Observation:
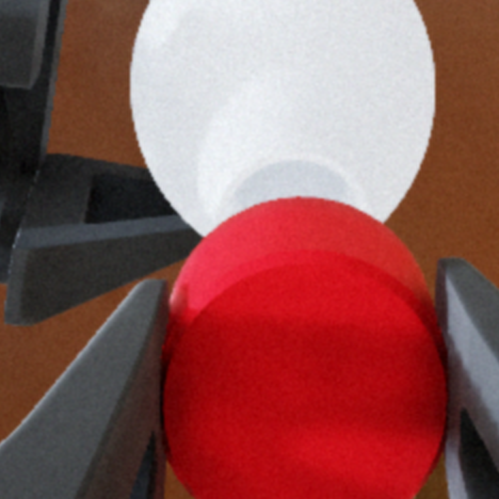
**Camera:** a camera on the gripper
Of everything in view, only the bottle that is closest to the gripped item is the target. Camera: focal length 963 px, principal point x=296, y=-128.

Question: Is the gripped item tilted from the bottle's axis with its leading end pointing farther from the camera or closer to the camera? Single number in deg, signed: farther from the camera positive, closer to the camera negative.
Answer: 0
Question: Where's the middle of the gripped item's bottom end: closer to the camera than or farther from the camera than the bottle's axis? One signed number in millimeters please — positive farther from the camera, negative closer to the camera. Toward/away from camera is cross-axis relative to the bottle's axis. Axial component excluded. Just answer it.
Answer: -3.1
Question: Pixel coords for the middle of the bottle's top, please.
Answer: x=293, y=230
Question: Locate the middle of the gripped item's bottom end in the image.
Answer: x=300, y=326
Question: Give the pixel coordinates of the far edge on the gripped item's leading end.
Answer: x=309, y=457
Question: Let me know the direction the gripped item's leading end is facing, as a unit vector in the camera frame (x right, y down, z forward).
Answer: [-0.03, -0.03, 1.00]
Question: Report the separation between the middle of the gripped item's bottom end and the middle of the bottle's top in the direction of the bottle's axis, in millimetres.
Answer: 35.4 mm
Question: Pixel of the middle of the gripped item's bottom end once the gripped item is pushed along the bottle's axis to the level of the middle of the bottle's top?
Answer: x=292, y=210
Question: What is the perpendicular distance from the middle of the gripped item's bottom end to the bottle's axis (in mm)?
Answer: 3.1 mm
